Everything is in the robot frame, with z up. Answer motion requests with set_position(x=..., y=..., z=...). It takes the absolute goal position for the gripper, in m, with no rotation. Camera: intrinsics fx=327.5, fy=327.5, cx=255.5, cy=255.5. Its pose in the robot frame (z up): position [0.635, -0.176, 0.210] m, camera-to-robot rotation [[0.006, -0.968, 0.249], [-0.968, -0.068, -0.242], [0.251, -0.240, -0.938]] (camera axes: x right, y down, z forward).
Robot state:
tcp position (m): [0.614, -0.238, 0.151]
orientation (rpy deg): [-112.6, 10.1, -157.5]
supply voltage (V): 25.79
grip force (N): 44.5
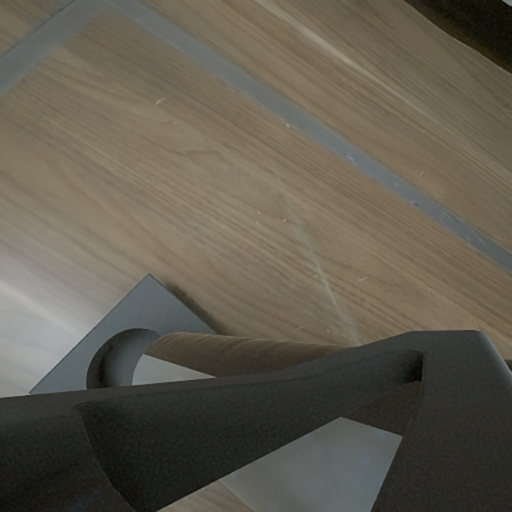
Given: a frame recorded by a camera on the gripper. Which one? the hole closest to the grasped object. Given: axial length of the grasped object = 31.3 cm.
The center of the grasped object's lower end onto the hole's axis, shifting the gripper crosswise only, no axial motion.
set_position(x=0.614, y=-0.216, z=0.151)
